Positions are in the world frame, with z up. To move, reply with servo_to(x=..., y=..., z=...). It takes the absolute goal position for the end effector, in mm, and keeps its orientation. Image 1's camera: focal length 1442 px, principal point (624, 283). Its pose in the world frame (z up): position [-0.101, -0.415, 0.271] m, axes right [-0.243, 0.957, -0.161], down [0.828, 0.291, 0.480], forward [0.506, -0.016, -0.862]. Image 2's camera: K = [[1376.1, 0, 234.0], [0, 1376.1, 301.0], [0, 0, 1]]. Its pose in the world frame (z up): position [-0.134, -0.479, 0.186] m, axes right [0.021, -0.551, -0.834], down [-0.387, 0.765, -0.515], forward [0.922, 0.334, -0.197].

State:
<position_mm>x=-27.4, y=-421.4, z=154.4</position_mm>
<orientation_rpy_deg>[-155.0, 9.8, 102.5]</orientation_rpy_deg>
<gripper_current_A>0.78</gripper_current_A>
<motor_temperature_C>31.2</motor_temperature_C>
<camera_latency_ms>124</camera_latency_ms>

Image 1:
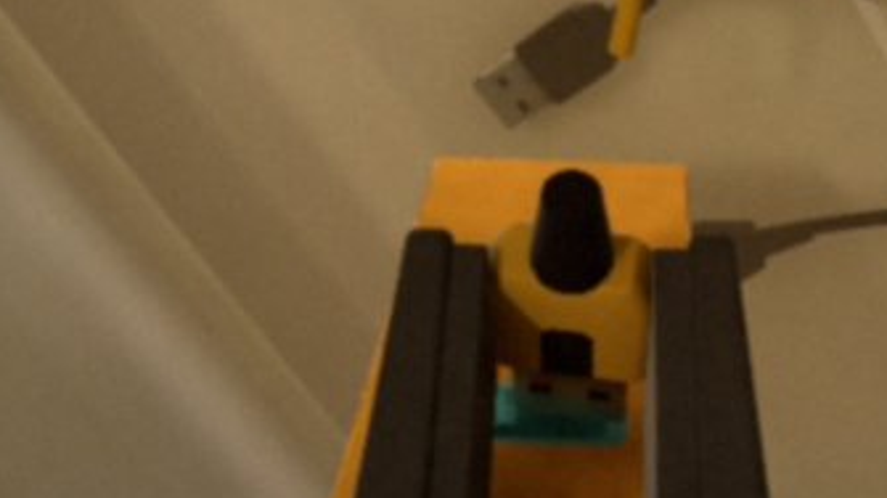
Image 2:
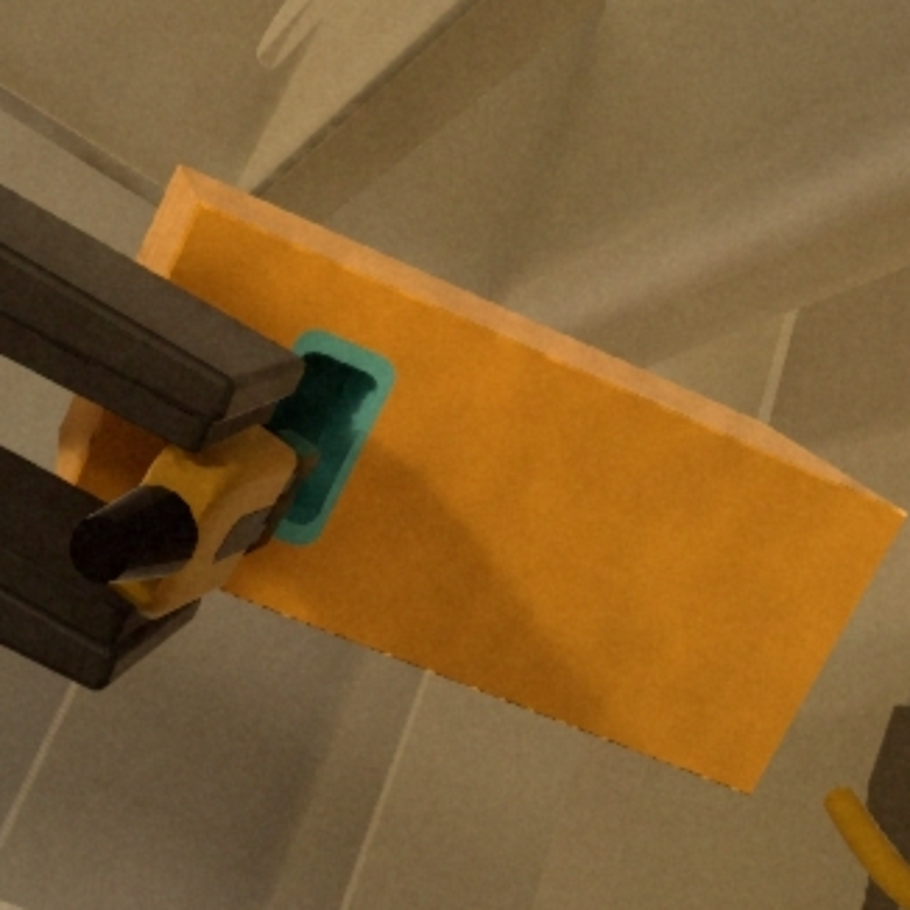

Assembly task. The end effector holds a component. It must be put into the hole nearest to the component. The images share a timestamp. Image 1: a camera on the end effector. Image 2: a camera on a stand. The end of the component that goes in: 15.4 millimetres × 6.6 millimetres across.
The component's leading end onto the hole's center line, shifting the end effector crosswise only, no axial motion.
servo_to(x=-26.2, y=-426.6, z=153.6)
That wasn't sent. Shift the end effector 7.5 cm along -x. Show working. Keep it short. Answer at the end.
Now at x=-27.4, y=-421.4, z=154.4
Move by x=-75.0, y=0.0, z=0.0
x: -27.4 - 75.0 = -102.4
y: -421.4 + 0.0 = -421.4
z: 154.4 + 0.0 = 154.4
Answer: servo_to(x=-102.4, y=-421.4, z=154.4)
